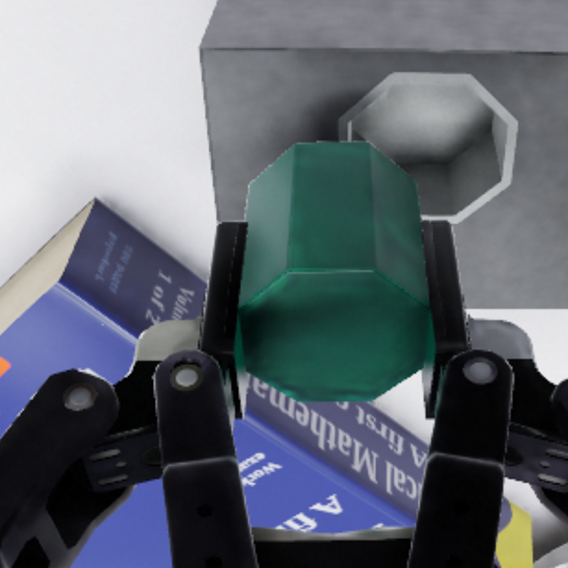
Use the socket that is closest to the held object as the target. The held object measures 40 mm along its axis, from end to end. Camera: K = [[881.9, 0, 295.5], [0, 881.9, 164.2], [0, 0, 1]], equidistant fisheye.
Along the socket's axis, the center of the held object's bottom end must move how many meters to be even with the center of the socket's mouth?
0.023 m
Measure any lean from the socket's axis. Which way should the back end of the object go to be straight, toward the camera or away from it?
Toward the camera, by 2°.
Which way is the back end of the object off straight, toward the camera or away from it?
Away from the camera, by 2°.
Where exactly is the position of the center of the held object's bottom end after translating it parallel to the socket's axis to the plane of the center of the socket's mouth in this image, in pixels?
[337, 152]
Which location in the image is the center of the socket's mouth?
[427, 152]
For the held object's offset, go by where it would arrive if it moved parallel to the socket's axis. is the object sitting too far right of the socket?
no
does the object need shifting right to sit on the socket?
yes
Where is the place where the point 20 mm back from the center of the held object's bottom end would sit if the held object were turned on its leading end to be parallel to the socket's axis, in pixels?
[328, 267]
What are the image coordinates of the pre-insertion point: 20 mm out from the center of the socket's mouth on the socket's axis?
[431, 200]
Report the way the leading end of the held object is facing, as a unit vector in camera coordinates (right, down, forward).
[0.02, -0.59, 0.80]
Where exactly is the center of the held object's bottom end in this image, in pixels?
[333, 209]
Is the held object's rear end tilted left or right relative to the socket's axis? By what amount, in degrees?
3° right
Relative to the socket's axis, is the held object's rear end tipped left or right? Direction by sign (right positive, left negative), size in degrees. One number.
3
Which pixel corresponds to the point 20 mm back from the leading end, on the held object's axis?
[334, 270]
